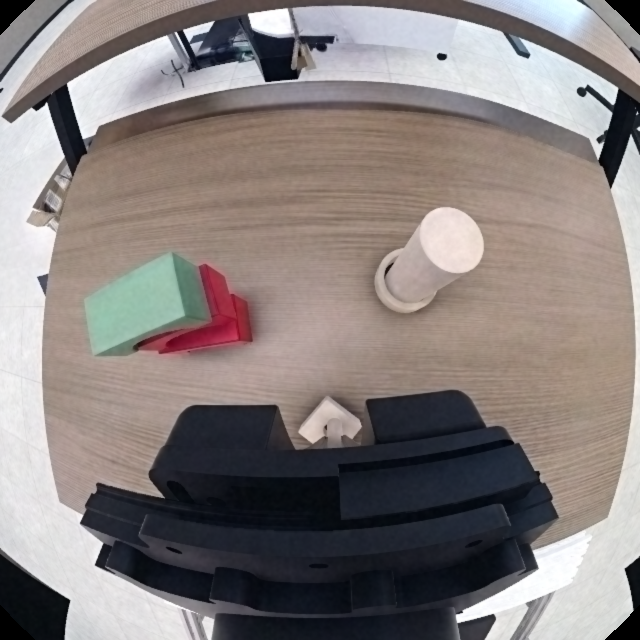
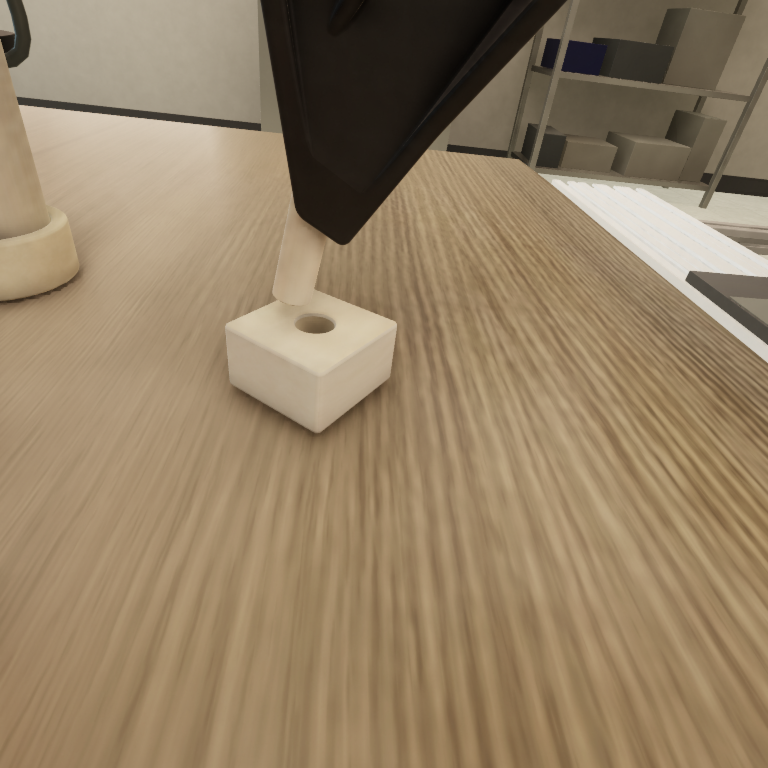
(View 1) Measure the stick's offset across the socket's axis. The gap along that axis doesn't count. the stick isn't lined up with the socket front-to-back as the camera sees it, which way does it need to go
back, away from the camera

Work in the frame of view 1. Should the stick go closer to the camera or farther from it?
Farther

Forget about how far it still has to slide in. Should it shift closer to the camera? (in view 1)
No

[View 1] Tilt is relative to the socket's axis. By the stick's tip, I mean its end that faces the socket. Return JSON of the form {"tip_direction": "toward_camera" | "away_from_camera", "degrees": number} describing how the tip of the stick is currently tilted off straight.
{"tip_direction": "toward_camera", "degrees": 10.9}

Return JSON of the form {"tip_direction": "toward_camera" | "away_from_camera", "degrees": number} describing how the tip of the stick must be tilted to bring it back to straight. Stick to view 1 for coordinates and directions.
{"tip_direction": "away_from_camera", "degrees": 10.9}

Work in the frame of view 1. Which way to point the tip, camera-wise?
Away from the camera.

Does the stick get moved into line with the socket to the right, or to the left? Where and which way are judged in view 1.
left

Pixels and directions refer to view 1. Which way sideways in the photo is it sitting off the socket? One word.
right
